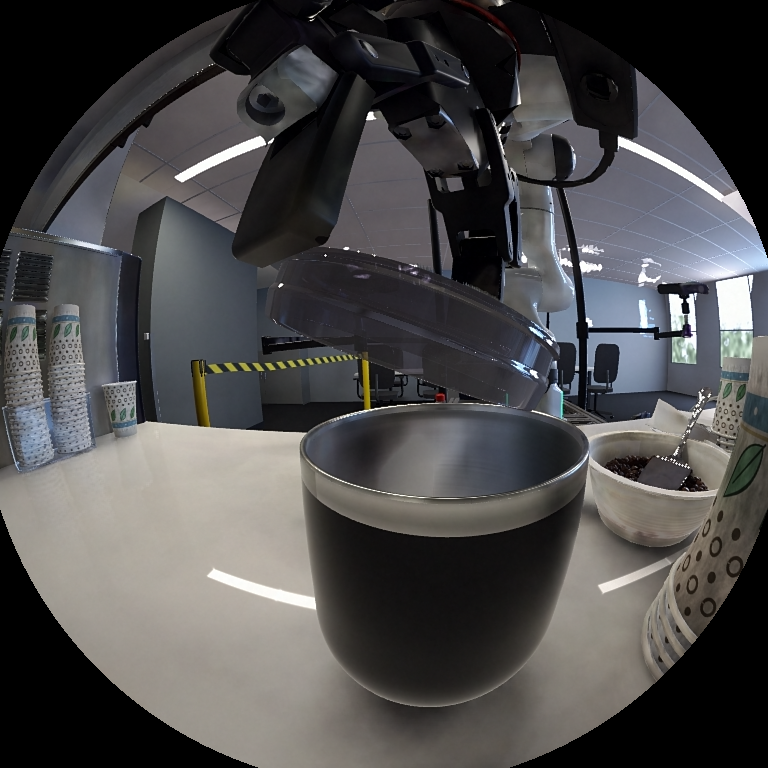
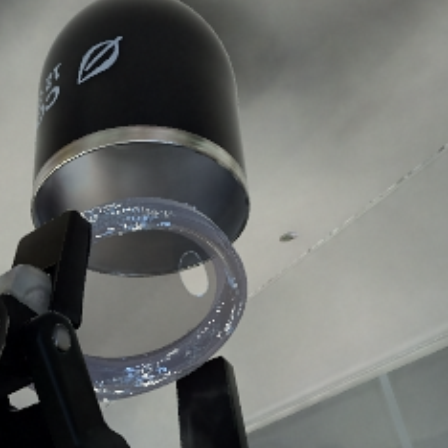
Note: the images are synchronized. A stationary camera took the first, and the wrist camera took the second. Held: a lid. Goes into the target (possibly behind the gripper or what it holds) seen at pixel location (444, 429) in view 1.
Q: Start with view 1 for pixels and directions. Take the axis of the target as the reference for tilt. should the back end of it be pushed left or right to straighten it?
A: left

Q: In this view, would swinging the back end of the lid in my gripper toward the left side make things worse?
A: No

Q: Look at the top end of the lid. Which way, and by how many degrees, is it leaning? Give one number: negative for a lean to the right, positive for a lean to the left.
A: -22°

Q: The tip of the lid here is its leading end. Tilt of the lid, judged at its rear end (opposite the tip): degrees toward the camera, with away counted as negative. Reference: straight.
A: 2°

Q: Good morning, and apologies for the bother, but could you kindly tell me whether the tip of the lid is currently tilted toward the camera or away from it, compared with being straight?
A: Away

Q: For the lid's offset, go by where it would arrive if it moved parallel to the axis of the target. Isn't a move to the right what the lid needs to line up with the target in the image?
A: Yes
